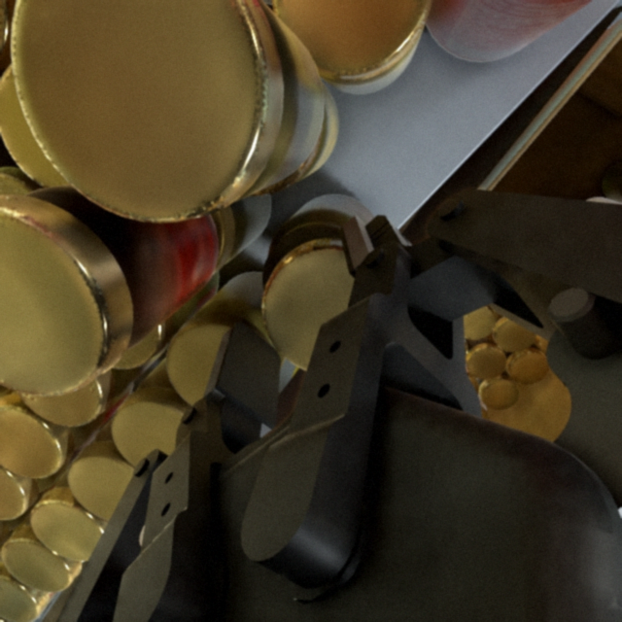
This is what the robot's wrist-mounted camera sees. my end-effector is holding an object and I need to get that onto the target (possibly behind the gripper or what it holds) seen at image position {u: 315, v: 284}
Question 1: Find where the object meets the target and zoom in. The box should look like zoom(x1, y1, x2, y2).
zoom(190, 130, 480, 420)
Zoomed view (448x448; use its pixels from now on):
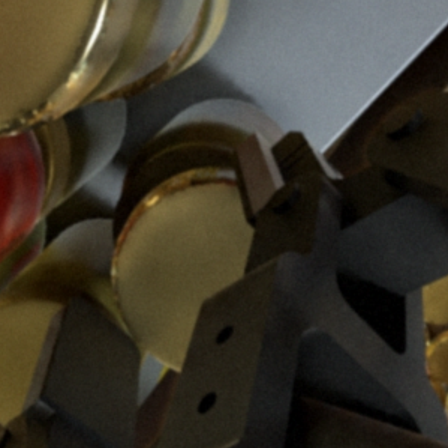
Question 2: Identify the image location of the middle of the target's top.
(193, 238)
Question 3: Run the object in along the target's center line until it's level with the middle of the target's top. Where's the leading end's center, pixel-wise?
(224, 257)
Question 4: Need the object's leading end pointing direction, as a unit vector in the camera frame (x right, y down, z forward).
[0.15, -0.34, 0.93]
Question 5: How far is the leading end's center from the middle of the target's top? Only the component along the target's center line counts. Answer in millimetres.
9.7 mm
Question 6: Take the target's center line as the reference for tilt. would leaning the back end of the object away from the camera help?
yes
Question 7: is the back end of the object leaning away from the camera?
no
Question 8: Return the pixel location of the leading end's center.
(219, 271)
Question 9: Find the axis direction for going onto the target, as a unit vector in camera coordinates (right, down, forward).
[0.16, -0.39, 0.91]
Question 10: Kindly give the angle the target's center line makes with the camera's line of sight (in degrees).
21°
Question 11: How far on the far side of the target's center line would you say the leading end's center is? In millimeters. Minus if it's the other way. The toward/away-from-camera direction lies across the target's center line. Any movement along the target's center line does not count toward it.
1.8
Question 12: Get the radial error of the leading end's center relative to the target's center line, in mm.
9.3 mm
